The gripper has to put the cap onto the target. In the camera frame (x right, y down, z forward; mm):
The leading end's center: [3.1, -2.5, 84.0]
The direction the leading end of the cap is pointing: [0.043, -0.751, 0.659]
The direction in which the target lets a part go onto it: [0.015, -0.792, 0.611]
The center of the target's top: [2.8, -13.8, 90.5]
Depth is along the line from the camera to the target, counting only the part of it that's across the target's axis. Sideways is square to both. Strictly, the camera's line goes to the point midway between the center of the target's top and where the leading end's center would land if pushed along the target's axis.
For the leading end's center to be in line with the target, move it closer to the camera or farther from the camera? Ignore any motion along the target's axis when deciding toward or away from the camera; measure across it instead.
Closer

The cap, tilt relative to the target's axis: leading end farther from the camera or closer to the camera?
Farther

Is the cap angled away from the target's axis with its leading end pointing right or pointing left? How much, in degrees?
Right, 1 deg
